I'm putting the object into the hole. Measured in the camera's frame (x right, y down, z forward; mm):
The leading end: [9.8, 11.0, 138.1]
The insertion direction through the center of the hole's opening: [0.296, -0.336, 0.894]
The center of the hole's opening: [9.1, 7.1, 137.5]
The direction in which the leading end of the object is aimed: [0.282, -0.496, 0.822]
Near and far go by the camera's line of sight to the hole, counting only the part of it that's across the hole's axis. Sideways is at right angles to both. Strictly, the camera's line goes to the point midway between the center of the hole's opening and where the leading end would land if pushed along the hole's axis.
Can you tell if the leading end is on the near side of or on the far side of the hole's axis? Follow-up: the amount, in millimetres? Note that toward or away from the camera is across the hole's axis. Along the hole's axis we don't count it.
far side, 3.1 mm
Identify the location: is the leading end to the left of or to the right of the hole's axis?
right
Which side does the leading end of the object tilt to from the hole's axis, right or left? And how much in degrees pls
left, 5 degrees
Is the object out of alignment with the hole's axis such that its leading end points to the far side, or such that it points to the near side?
near side
